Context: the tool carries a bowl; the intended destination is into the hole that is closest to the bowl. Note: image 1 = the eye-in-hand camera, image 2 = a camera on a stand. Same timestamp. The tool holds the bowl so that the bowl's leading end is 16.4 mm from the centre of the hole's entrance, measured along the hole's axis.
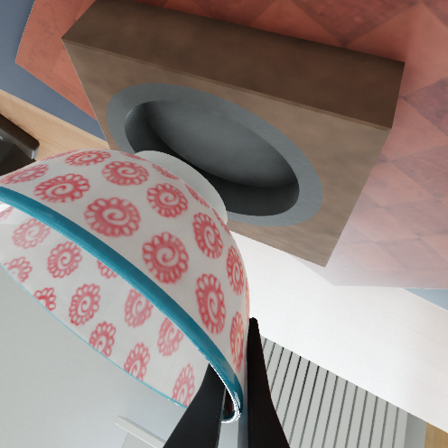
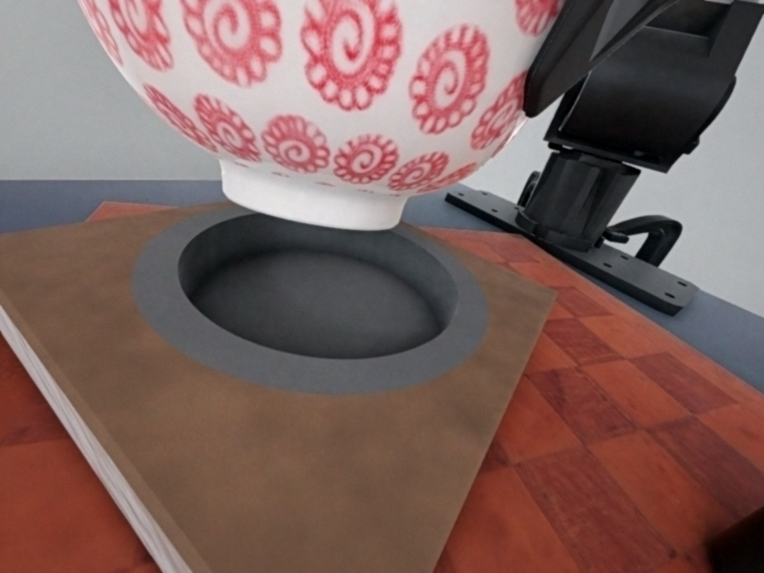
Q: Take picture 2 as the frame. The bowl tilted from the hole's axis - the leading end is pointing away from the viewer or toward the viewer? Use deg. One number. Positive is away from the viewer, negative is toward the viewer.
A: -11
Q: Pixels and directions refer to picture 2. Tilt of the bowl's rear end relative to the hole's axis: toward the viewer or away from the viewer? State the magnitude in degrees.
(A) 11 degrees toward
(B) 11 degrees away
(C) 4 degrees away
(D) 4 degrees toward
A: B
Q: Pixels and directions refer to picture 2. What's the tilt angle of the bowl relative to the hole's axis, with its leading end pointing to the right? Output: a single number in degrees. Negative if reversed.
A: -1
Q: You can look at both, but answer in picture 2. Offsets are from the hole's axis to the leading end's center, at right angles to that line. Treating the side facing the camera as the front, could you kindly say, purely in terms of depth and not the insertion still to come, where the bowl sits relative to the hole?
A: Behind it
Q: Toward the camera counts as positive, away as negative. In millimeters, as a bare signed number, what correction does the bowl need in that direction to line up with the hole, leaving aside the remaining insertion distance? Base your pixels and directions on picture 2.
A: 3
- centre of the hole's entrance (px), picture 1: (207, 164)
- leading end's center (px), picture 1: (177, 192)
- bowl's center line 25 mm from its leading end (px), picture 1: (144, 237)
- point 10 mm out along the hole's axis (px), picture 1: (197, 183)
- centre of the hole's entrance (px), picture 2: (331, 262)
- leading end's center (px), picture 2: (315, 207)
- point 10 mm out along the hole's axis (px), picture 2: (335, 234)
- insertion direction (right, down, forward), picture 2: [-0.21, 0.83, 0.52]
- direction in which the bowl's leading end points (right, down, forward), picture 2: [-0.21, 0.91, 0.35]
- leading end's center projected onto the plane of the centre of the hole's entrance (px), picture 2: (310, 255)
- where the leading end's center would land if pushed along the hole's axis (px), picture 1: (193, 162)
